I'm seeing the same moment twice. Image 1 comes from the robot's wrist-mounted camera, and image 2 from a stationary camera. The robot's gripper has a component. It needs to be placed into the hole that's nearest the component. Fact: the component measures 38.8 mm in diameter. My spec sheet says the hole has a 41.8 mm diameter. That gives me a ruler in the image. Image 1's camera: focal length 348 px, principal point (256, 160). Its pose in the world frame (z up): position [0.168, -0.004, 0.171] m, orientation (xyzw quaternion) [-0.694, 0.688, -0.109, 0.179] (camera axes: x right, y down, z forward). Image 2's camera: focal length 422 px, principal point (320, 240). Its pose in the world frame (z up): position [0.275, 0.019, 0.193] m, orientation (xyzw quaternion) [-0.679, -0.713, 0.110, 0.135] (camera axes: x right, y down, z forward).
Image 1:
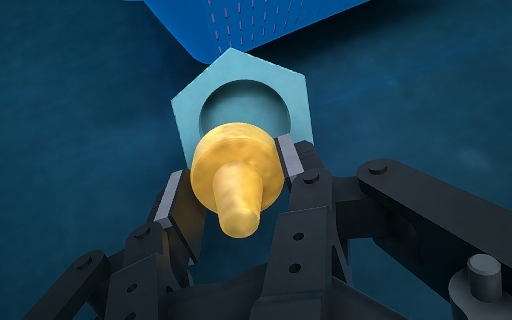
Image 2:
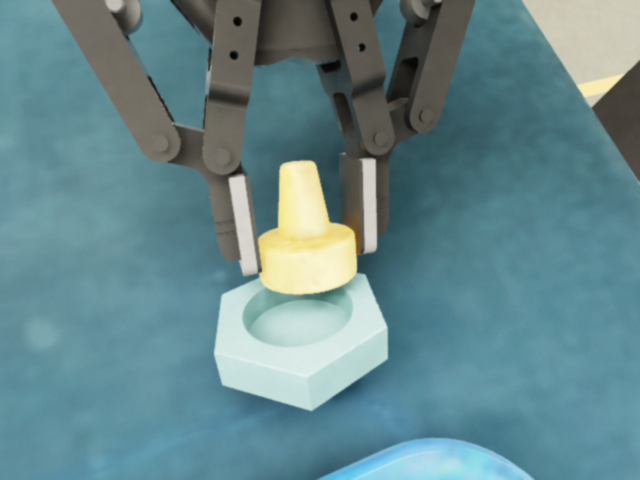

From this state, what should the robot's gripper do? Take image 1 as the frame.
Swing the component's rear end 10° nearer to the camera, pivoting on its leading end. Shift the component 4 mm to the right and 15 mm nearer to the camera. Then push it straight in.

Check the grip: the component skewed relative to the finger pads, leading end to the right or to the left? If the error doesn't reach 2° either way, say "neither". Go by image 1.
neither
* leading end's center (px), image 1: (237, 161)
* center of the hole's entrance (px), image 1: (245, 126)
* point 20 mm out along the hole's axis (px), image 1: (246, 137)
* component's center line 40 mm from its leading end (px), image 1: (239, 215)
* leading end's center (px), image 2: (308, 275)
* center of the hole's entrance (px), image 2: (297, 308)
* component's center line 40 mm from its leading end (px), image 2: (298, 176)
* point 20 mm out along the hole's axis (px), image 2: (291, 263)
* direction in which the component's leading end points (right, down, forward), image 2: [0.09, 0.95, 0.30]
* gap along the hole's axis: 5 mm
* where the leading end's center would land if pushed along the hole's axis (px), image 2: (310, 286)
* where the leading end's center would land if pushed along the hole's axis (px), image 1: (237, 157)
